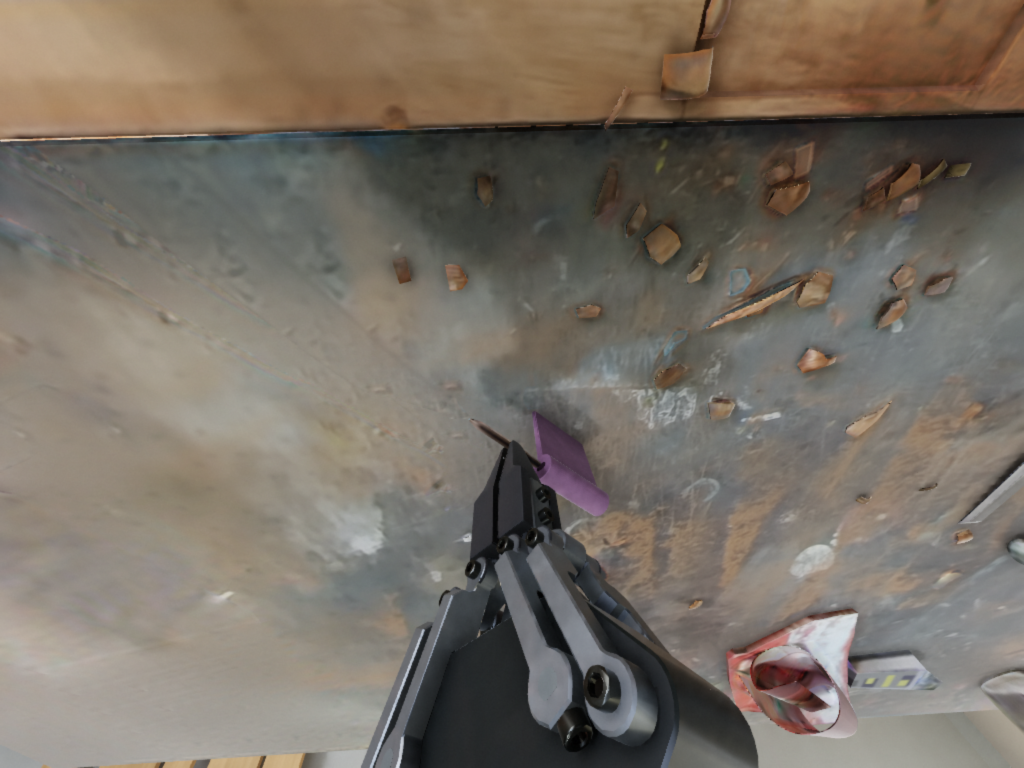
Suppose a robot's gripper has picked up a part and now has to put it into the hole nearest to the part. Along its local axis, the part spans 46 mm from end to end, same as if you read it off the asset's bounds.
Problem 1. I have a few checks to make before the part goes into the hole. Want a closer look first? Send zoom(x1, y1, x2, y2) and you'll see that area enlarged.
zoom(500, 420, 600, 520)
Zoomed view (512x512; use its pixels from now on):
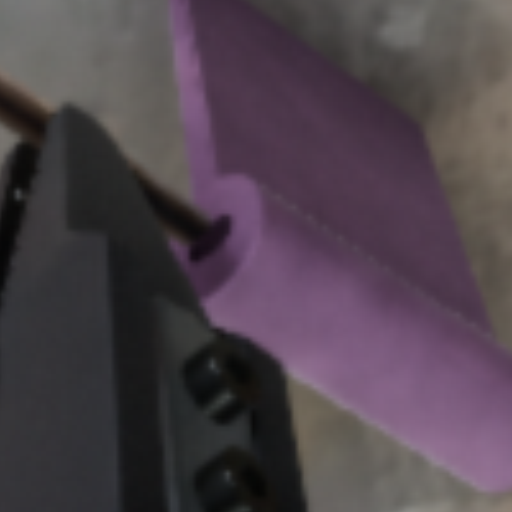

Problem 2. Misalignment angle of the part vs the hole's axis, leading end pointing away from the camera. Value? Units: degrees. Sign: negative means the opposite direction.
2.4
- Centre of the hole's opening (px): [210, 238]
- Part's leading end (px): [198, 231]
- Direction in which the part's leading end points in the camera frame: [0.74, 0.56, 0.38]
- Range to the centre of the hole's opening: 18.1 cm
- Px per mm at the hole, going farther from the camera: 5.3
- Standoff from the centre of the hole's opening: 0.2 mm
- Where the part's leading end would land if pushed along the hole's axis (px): [199, 232]
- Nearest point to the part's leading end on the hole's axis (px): [209, 237]
